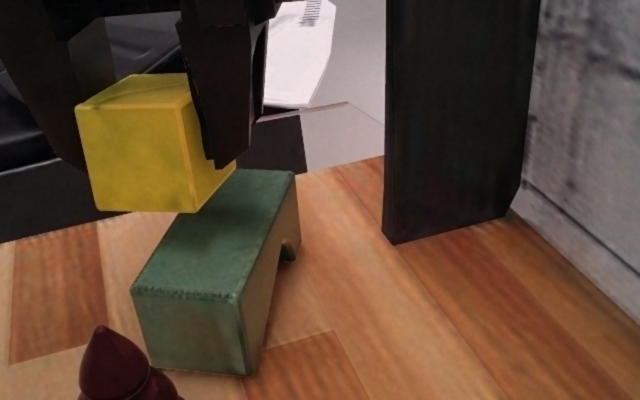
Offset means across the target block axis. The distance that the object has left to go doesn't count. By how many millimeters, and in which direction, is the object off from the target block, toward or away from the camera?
3.1 mm away from the camera

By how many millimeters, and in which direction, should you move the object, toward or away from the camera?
3.1 mm toward the camera

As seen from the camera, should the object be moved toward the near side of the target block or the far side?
near

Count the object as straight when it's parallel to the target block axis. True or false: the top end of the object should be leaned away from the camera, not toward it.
False

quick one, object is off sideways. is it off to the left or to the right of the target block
to the left

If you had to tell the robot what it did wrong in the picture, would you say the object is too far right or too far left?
I'd say it's too far left.

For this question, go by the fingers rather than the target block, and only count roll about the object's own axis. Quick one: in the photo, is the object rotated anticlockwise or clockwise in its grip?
It's rotated clockwise in its grip.

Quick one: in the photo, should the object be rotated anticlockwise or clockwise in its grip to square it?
It should be rotated anticlockwise in its grip.

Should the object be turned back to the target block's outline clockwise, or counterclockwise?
counterclockwise
